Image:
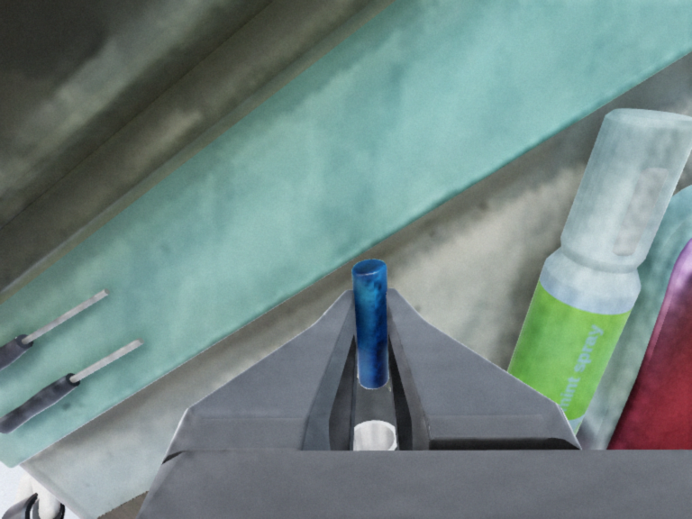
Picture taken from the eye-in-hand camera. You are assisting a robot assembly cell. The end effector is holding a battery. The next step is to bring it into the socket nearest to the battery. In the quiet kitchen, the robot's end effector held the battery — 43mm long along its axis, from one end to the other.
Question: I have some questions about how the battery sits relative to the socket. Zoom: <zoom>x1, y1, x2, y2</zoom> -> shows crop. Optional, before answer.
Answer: <zoom>250, 239, 530, 519</zoom>
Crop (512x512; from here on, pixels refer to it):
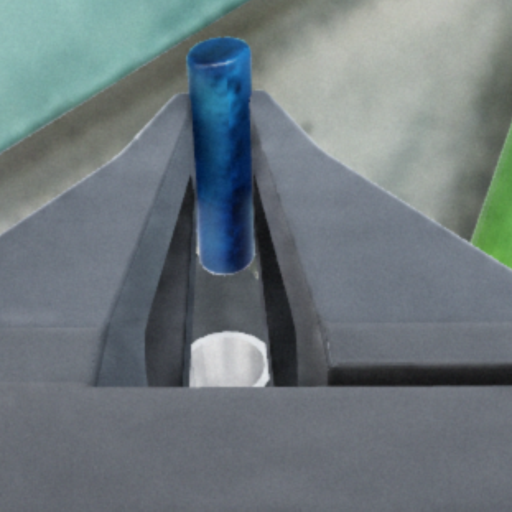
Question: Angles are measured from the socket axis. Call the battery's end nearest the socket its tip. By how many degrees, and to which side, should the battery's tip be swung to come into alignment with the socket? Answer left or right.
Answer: 3 degrees, right
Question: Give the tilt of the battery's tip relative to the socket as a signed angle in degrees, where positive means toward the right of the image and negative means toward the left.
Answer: -3°
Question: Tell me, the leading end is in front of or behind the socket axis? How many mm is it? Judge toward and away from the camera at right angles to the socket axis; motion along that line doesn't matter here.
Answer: 2 mm behind
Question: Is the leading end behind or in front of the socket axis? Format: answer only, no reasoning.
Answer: Behind
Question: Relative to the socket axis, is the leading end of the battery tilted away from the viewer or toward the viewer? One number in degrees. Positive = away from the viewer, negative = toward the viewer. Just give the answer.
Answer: +6
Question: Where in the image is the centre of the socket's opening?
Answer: (222, 367)
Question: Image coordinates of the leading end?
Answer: (227, 258)
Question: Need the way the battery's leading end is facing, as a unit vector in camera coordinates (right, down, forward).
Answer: [0.07, 0.90, 0.42]
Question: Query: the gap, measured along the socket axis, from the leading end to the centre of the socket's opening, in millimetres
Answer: 23
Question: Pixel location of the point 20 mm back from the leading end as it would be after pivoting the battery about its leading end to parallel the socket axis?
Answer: (216, 162)
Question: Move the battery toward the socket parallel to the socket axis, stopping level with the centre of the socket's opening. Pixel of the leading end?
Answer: (239, 356)
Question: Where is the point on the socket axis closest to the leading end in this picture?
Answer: (210, 268)
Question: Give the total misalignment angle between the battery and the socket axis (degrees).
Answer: 6
